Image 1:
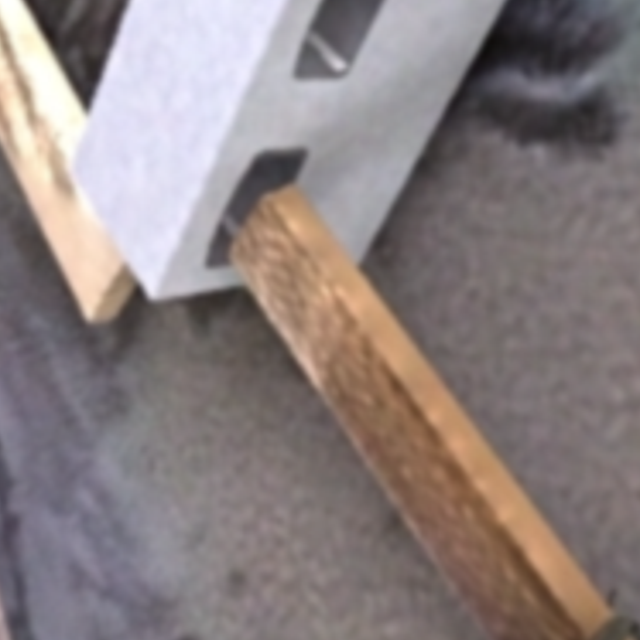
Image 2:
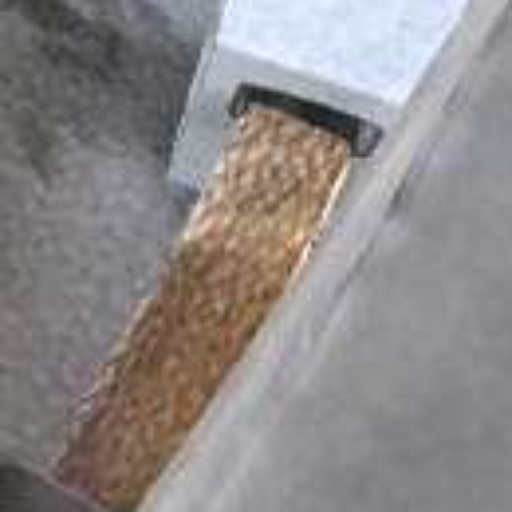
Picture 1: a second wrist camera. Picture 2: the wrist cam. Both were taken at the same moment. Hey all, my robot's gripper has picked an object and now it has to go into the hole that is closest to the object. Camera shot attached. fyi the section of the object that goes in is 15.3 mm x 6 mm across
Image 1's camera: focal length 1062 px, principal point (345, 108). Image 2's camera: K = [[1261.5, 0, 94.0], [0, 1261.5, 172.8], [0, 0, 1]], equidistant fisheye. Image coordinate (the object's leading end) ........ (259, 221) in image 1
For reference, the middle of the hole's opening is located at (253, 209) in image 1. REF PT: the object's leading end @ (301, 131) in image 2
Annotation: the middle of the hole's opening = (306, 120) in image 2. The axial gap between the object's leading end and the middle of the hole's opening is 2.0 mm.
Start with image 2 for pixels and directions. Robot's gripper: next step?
Tilt the object's tail end 12 deg right and 7 deg towards the camera, pivoting on its leading end. Twist it 10 deg clockwise, as seen from its tail end. Then push it straight in.
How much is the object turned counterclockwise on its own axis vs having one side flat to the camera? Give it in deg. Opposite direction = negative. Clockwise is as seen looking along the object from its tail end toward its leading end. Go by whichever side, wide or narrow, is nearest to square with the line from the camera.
8
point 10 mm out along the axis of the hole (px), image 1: (293, 260)
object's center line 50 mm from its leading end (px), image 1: (496, 557)
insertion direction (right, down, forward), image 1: [-0.56, -0.60, 0.57]
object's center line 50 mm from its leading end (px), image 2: (127, 465)
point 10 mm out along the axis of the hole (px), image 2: (291, 183)
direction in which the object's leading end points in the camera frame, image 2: [0.47, -0.82, 0.32]
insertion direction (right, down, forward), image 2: [0.28, -0.84, 0.47]
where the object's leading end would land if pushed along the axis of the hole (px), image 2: (304, 119)
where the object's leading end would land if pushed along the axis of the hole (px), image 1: (251, 211)
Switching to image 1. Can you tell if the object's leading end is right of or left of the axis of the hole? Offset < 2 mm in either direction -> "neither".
neither
